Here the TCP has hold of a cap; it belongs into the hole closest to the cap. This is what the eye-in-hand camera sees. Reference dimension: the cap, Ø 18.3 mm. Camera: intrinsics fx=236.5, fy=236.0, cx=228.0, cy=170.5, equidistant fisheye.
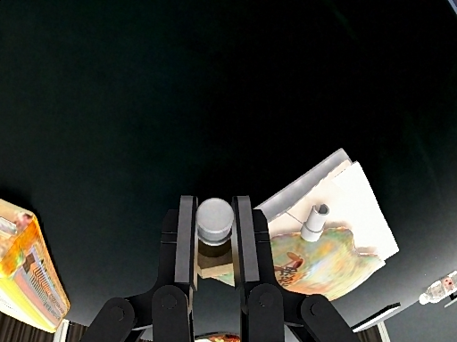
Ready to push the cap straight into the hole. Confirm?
Not yet. Swing the cap's tail end 7.6 degrees away from the camera, pivoting on its leading end. Then push it straight in.
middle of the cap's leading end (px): (214, 227)
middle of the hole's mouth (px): (212, 237)
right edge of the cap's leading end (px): (233, 228)
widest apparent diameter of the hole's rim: 42 px
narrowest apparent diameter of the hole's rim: 38 px
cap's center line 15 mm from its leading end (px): (214, 217)
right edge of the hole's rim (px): (233, 239)
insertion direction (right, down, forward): [-0.08, 0.59, 0.80]
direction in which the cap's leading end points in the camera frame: [-0.08, 0.48, 0.87]
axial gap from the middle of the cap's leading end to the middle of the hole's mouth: 14.2 mm
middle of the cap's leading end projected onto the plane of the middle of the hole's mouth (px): (213, 237)
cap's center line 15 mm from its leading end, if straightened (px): (215, 213)
